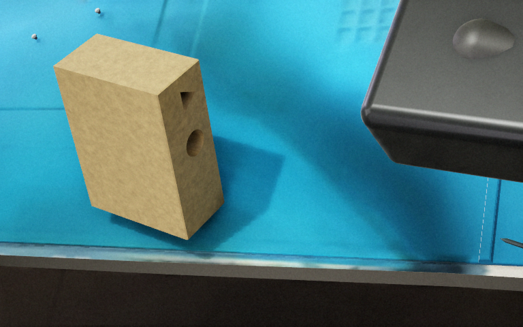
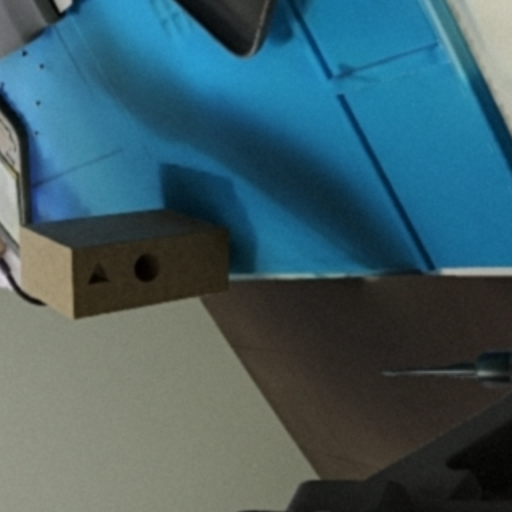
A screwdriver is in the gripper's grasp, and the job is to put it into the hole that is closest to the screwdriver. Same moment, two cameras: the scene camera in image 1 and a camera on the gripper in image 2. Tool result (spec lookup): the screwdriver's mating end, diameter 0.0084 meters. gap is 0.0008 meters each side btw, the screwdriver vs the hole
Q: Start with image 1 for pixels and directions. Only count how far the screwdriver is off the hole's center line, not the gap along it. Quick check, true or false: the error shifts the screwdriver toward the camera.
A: True

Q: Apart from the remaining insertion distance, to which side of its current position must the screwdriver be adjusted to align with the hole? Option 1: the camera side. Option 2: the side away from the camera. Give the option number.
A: 2

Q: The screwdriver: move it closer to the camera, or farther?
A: Farther

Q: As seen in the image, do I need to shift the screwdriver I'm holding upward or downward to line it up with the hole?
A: upward

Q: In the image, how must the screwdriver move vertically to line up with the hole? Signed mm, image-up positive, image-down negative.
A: +1.0 mm

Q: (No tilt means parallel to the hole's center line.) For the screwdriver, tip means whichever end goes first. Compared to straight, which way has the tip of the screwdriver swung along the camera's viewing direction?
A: Toward the camera

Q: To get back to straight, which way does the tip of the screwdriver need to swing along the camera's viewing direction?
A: Away from the camera

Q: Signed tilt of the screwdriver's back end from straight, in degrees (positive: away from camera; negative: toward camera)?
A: +21.2°
